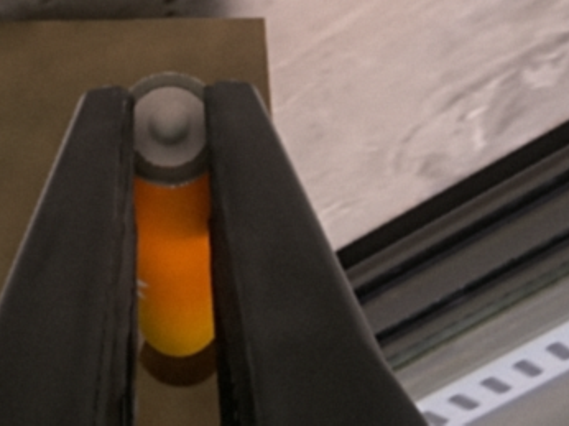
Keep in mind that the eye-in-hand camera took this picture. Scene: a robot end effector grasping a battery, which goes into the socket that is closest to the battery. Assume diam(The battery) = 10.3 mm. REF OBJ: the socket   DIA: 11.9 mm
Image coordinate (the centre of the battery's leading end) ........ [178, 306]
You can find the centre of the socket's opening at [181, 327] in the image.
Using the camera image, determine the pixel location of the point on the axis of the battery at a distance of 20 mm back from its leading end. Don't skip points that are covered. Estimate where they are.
[175, 234]
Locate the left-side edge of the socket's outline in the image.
[131, 333]
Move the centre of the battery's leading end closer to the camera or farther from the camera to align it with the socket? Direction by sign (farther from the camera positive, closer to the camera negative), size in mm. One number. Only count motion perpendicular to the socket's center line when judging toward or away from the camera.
-1
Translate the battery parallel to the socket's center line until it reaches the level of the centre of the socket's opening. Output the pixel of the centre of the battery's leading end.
[180, 322]
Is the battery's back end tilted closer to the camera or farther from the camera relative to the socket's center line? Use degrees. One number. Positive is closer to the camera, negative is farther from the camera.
3.0
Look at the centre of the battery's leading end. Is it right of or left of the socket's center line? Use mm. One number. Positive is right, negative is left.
0
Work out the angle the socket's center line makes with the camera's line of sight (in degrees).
20.7
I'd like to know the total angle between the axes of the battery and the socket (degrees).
3.1
